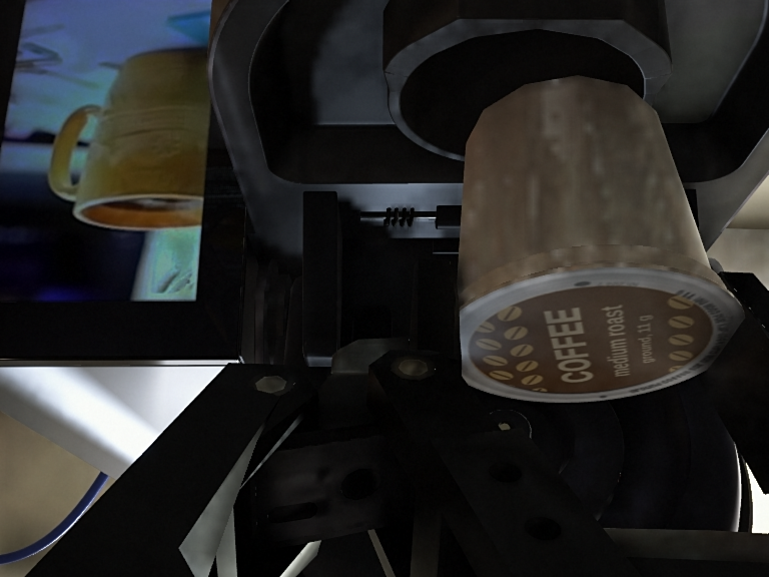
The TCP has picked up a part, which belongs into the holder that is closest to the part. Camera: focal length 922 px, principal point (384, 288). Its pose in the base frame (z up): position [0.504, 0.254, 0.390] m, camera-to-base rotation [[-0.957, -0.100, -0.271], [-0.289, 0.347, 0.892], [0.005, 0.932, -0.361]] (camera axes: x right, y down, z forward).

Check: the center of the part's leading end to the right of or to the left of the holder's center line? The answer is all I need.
right
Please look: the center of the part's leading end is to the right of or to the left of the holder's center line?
right
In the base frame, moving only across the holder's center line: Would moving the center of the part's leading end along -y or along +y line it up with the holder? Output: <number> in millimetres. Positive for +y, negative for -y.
-1.4
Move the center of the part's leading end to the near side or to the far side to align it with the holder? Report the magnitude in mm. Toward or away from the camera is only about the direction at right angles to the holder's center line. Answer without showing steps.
near side, 5.5 mm
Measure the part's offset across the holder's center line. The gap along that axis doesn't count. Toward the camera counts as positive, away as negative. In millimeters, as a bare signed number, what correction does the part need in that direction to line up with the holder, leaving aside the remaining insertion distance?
5.5
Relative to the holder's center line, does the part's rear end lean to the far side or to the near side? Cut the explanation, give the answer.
near side
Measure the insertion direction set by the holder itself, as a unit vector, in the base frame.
[0.00, 0.00, -1.00]
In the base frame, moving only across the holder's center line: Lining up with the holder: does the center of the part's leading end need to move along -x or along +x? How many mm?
+x, 9.0 mm
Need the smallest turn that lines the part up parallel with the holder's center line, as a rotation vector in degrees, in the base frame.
[-8, -2, 0]
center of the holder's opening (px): (520, 101)
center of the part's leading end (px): (561, 139)
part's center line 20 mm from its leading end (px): (573, 225)
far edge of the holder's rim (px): (526, 158)
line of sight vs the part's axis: 52°
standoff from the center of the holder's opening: 6.1 mm
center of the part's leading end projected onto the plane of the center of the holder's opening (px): (559, 112)
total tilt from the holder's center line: 8°
